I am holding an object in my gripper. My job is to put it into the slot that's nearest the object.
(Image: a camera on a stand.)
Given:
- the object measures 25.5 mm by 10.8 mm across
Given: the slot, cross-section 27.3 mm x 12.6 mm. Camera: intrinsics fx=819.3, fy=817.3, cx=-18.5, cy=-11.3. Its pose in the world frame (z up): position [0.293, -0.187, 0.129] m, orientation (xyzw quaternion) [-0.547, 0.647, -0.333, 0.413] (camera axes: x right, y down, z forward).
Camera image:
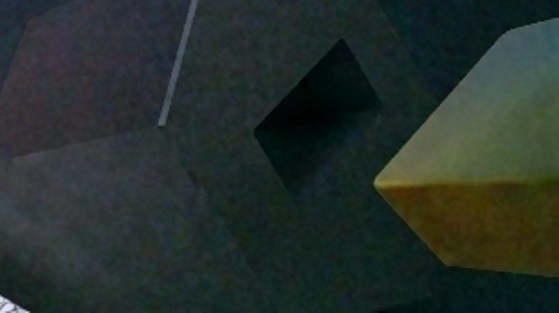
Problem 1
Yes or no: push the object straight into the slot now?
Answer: No. Tilt the object's back end 21° away from the camera, pivoting on its leading end. Twist it 7° clockwise, as seen from its back end. Shift the object 0.0058 m up in the image and 0.0129 m away from the camera. Then slide it straight in.
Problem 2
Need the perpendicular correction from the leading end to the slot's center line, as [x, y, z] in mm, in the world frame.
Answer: [9.1, -10.8, -0.3]
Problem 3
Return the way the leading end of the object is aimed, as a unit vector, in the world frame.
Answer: [0.76, 0.22, -0.61]
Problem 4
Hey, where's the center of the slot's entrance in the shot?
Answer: (322, 118)
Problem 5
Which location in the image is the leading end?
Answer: (473, 143)
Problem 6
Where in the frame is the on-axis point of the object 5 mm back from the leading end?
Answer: (509, 139)
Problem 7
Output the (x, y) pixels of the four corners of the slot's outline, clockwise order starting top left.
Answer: (342, 36), (384, 106), (300, 211), (251, 131)
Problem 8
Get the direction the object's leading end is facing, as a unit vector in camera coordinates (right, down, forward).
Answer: [-0.15, 0.25, 0.96]
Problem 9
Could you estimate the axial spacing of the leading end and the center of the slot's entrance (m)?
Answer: 0.0273 m
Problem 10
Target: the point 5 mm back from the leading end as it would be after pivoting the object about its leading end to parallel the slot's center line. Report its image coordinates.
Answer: (522, 136)
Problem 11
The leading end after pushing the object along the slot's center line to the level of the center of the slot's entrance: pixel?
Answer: (272, 169)
